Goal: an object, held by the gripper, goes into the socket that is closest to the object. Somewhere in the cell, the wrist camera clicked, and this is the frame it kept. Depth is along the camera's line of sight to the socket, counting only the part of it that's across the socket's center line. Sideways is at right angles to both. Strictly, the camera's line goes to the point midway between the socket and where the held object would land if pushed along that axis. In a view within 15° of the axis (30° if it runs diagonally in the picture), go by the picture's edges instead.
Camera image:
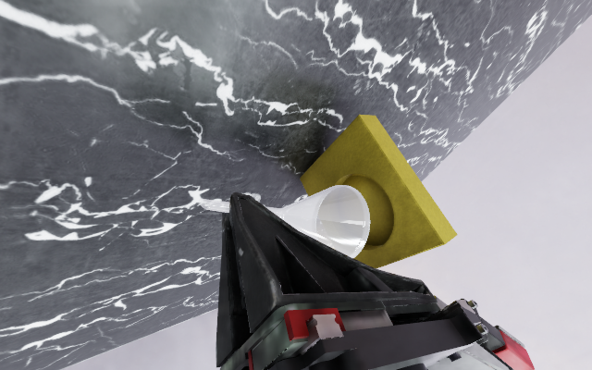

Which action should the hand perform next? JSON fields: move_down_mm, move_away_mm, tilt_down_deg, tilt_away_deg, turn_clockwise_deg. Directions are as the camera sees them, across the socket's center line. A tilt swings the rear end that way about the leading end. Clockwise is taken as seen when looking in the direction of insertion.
{"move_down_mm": -3.1, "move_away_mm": -11.5, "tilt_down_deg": 19, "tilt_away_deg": 2, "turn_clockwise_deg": 0}
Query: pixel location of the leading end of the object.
[339, 222]
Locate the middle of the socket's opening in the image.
[357, 212]
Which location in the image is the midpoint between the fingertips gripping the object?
[250, 204]
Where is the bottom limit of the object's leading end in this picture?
[344, 261]
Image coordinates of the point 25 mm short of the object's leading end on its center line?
[315, 219]
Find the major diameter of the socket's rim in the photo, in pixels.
79 px
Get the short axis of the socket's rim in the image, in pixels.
61 px
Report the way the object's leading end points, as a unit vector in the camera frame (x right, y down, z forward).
[0.82, 0.18, 0.54]
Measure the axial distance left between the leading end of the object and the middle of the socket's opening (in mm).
11 mm
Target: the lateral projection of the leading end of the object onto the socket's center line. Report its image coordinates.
[348, 215]
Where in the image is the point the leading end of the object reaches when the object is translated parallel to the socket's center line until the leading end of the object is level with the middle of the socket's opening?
[348, 219]
